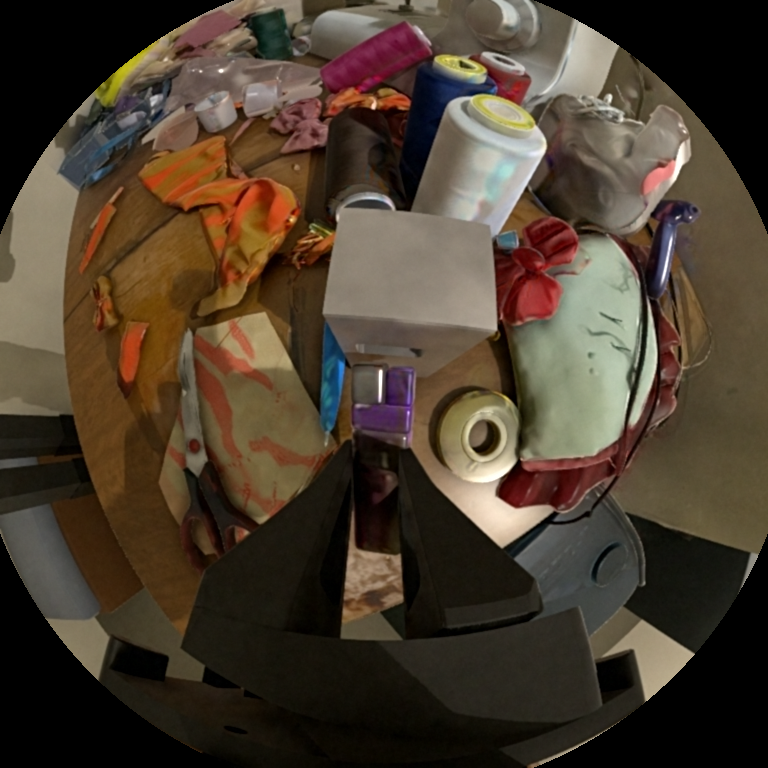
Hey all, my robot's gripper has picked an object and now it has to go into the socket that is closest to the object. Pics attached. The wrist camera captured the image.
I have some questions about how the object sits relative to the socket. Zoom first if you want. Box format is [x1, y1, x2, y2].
[240, 310, 580, 650]
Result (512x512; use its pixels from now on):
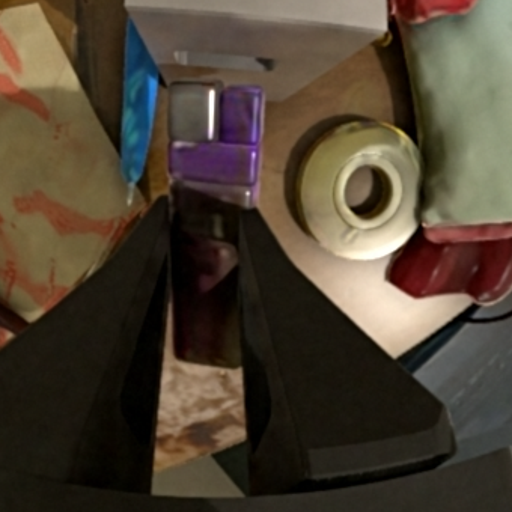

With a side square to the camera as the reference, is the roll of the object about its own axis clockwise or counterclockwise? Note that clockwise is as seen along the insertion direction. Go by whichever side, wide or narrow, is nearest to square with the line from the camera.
Counterclockwise

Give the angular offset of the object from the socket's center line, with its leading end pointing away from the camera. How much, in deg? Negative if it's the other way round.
-15.3

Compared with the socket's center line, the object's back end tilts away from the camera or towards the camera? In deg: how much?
Away, 15.3°

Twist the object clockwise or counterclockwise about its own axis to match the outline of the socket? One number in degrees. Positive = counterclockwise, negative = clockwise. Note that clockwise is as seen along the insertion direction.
-12.1

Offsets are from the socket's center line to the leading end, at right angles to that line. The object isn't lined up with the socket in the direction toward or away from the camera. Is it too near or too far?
Too near

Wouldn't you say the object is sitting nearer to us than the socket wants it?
Yes

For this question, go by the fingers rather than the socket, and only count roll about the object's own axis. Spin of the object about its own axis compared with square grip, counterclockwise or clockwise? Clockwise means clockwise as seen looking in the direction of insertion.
Counterclockwise

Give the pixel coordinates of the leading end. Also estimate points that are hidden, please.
[216, 80]

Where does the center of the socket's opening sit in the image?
[226, 61]

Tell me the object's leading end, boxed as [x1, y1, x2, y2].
[167, 76, 261, 84]

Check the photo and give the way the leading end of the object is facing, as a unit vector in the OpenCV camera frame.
[0.03, -0.99, -0.17]

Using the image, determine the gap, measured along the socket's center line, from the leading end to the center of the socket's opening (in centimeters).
0.58 cm

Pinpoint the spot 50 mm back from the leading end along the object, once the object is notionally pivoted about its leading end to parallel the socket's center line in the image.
[200, 290]

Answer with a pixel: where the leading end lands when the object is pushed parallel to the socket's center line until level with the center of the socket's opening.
[218, 56]
